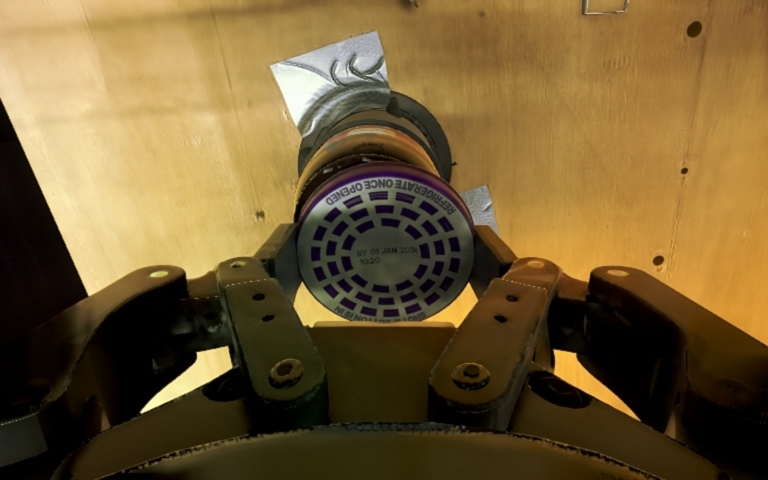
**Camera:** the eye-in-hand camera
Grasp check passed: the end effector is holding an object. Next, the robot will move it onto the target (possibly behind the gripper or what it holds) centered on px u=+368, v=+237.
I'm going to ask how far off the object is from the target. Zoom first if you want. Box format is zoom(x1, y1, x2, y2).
zoom(230, 70, 580, 420)
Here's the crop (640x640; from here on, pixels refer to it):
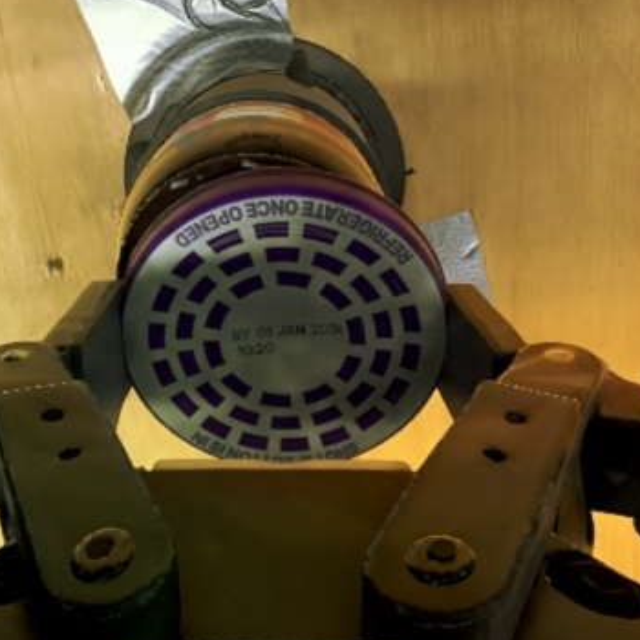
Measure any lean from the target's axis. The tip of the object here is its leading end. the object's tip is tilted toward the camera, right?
yes
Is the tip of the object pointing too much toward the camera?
Yes
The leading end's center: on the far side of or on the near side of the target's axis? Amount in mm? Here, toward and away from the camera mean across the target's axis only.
far side, 0.6 mm
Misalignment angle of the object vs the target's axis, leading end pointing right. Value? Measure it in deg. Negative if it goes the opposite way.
0.9
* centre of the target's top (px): (253, 306)
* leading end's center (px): (284, 321)
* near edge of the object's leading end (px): (288, 165)
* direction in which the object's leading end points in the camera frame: [0.01, -0.51, 0.86]
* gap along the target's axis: 7.0 mm
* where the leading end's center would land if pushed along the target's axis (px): (284, 309)
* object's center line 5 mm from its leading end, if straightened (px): (284, 331)
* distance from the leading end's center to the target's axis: 6.5 mm
